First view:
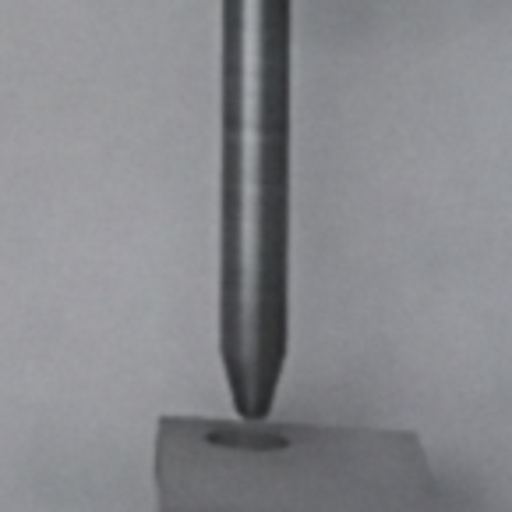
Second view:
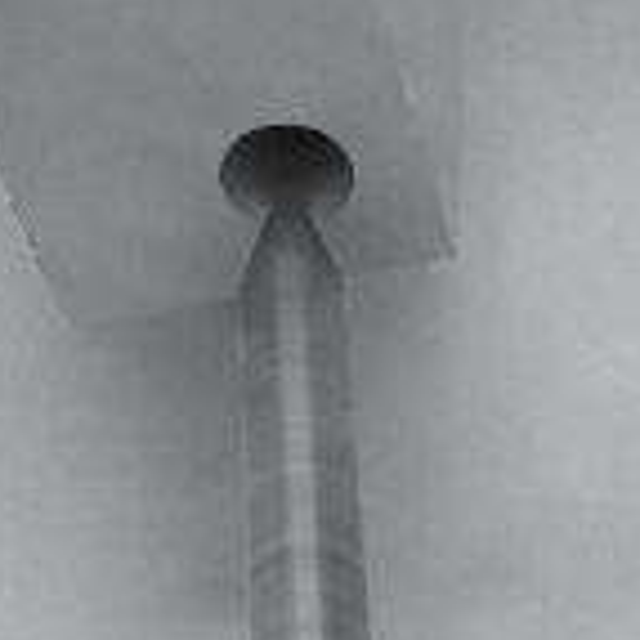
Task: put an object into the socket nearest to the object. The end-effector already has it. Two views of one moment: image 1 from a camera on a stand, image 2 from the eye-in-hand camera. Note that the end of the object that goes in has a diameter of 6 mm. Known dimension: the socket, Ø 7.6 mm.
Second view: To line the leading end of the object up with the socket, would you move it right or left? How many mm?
0.2 mm left
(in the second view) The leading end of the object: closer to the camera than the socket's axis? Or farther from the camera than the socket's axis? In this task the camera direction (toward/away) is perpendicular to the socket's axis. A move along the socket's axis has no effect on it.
Farther
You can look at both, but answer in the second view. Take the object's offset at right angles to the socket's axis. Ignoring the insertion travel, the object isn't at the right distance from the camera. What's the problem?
It's too far from the camera.
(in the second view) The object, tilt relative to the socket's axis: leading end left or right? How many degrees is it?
5.3° left
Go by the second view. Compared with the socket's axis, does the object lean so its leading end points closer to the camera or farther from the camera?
Closer
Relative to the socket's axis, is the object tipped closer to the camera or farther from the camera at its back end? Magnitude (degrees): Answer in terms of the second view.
4.5° farther
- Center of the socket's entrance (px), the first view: [248, 440]
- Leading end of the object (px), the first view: [252, 417]
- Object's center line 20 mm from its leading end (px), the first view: [254, 191]
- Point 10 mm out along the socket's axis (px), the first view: [256, 328]
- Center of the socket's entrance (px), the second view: [286, 176]
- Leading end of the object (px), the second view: [287, 218]
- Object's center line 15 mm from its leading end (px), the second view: [299, 425]
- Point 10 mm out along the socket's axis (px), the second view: [277, 298]
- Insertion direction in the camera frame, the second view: [0.04, -0.73, 0.68]
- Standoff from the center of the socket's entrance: 1.7 mm
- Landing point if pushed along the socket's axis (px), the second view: [289, 198]
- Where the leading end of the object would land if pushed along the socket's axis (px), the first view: [251, 436]
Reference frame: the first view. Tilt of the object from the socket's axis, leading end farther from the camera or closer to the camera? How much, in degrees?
5.9° closer
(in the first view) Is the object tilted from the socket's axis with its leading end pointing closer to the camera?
Yes
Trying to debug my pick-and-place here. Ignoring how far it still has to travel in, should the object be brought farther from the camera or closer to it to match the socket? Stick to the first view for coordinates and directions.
Closer
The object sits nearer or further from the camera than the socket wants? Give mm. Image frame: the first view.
Further, 1.6 mm.
